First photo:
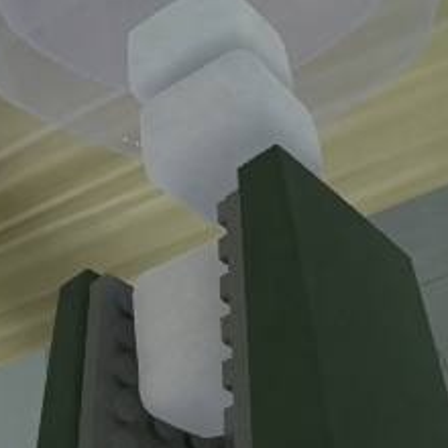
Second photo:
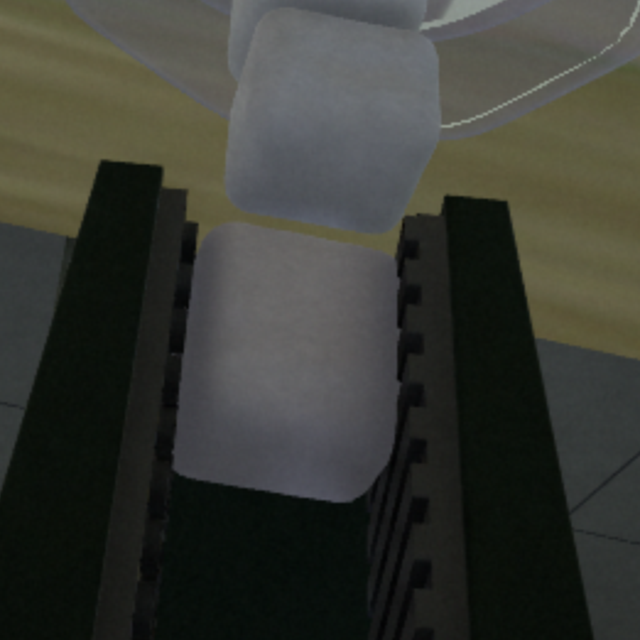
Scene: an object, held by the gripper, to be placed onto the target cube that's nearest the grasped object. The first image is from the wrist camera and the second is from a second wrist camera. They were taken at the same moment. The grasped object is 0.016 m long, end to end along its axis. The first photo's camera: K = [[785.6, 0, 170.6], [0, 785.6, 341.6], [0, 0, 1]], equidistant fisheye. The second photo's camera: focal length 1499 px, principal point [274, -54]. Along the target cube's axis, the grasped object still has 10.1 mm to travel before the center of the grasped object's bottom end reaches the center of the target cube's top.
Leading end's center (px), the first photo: [219, 266]
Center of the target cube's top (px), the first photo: [239, 185]
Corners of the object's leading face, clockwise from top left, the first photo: [124, 271], [252, 210], [312, 261], [192, 312]
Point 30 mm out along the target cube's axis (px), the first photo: [282, 441]
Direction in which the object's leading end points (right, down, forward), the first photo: [-0.08, -0.89, 0.45]
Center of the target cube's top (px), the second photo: [329, 182]
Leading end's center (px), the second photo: [293, 267]
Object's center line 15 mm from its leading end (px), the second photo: [282, 447]
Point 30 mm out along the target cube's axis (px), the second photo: [318, 532]
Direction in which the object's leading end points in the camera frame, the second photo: [0.06, -0.69, 0.72]
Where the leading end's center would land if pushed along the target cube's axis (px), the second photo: [298, 164]
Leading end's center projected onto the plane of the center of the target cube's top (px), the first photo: [208, 190]
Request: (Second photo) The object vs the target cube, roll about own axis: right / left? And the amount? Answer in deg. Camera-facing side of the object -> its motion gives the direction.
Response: Right, 1 degree
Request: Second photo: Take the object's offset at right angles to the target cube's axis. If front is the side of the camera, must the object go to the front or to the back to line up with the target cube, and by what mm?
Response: To the back, 2.3 mm.
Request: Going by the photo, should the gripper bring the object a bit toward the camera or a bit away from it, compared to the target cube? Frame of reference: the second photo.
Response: A bit away from the camera, 2.3 mm.
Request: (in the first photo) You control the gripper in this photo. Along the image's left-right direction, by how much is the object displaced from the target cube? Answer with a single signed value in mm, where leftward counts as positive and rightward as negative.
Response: +3.5 mm
